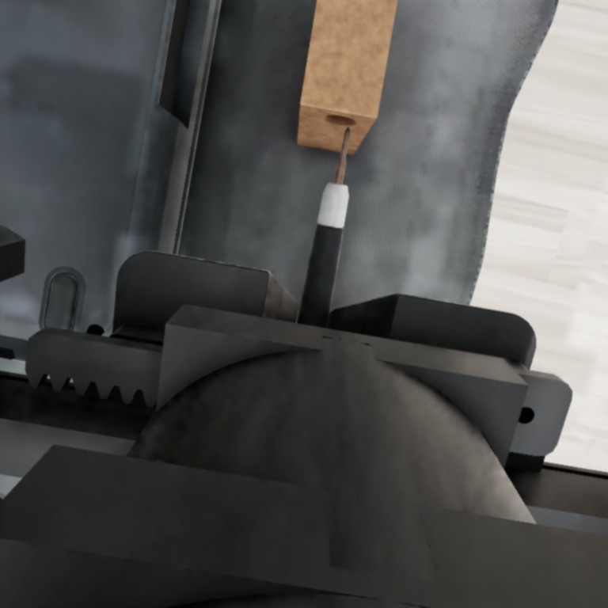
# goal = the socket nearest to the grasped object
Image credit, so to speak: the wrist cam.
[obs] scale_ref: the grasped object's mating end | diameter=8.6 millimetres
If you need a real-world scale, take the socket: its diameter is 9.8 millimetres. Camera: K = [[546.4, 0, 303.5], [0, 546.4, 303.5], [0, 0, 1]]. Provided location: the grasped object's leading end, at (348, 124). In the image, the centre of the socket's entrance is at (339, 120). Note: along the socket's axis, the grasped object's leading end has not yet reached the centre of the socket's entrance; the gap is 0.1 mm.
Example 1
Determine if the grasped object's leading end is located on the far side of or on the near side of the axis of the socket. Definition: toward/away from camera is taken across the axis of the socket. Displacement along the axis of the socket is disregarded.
Far side
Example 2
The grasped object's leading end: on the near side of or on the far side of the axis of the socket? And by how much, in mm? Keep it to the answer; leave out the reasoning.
Far side, 3 mm
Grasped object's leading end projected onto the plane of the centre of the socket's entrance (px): (348, 124)
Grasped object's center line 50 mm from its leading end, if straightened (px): (319, 294)
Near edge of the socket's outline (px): (340, 115)
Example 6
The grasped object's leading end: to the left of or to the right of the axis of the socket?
Right
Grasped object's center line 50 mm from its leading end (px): (318, 290)
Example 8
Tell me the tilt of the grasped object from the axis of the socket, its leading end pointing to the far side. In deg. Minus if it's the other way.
-10
